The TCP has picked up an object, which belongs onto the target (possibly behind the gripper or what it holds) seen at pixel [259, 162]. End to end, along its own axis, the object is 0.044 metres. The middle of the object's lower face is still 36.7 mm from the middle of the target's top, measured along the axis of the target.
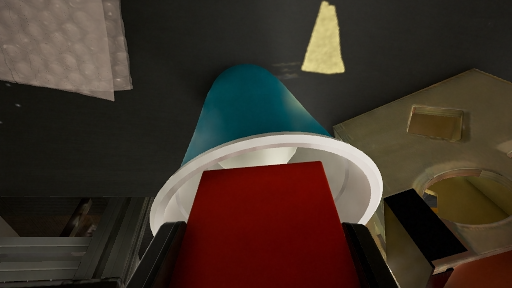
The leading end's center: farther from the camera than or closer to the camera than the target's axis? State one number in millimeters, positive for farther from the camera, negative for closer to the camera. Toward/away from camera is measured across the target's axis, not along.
-12.5

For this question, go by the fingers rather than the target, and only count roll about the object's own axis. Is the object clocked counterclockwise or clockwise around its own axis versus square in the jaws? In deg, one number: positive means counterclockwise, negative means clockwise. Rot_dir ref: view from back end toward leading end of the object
6.3

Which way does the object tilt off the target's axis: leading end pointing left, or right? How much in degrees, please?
8.9 deg right

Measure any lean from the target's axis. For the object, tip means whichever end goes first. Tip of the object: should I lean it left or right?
Left.

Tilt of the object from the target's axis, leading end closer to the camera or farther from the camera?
Farther

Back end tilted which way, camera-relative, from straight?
Toward the camera.
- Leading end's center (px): [267, 201]
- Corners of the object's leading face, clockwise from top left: [202, 169], [321, 159], [317, 226], [228, 231]
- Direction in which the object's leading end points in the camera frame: [0.03, -0.62, 0.79]
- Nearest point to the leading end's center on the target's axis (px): [270, 217]
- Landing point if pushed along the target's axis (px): [255, 146]
